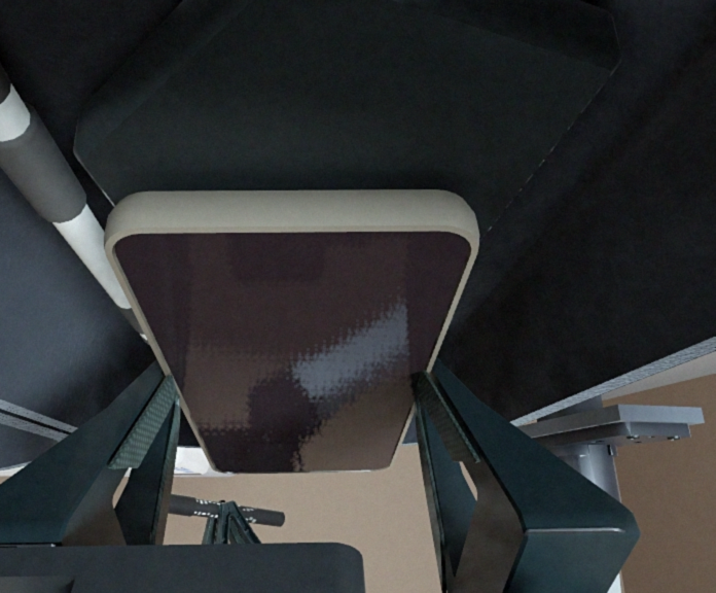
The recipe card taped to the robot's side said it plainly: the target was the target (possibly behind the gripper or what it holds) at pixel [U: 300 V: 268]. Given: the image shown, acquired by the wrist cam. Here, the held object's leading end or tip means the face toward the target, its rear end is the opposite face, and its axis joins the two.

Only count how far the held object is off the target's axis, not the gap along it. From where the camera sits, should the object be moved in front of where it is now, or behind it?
in front
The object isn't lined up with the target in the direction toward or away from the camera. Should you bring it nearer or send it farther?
Nearer
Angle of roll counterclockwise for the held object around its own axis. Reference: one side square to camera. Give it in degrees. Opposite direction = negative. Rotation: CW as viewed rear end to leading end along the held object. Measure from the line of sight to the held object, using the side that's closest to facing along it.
+1
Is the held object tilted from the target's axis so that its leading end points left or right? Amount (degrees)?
0°
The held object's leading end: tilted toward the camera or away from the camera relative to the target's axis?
away
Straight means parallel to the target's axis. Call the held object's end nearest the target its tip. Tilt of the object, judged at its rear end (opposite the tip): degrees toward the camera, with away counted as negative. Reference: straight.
12°
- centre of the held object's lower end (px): (299, 366)
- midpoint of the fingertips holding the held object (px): (299, 375)
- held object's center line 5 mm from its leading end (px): (299, 382)
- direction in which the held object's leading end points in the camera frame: [-0.02, -0.85, 0.53]
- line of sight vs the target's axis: 67°
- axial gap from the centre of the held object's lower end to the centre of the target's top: 21.2 mm
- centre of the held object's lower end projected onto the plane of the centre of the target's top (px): (299, 301)
